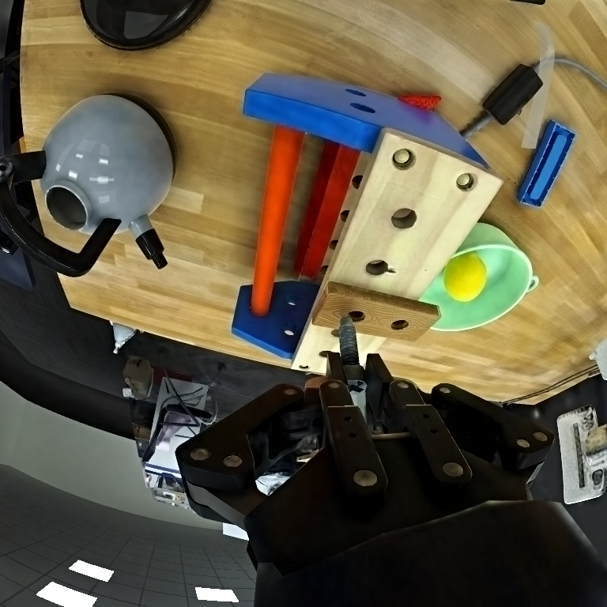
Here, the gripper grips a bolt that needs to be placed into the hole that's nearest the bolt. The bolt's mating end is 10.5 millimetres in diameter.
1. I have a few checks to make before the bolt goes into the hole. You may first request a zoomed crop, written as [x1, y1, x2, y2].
[320, 280, 430, 390]
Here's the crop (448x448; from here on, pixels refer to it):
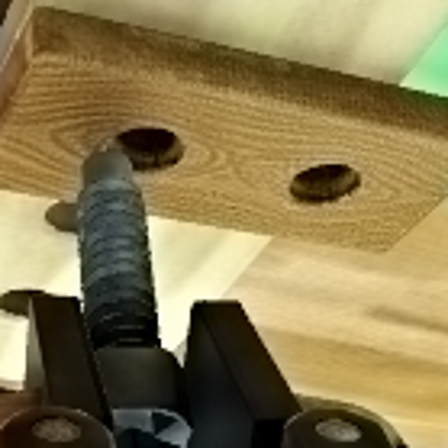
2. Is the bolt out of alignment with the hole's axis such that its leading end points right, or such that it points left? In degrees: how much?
2° left
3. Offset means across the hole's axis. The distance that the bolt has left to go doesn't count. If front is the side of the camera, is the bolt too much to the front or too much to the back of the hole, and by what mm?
Too much to the front, 5.8 mm.
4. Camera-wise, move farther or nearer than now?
Farther
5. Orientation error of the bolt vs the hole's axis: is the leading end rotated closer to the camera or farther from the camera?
farther
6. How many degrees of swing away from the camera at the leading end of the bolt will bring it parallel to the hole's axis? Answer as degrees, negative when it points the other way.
-10
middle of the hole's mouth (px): [144, 151]
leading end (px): [106, 165]
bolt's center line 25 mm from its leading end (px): [117, 285]
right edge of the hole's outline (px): [183, 148]
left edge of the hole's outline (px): [106, 153]
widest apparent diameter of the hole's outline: 76 px
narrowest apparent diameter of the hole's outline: 43 px
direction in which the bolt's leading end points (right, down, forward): [0.03, -0.69, 0.73]
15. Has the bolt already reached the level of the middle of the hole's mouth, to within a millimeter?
no
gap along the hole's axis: 6.3 mm
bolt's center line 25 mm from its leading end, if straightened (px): [111, 300]
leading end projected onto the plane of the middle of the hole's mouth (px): [104, 134]
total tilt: 10°
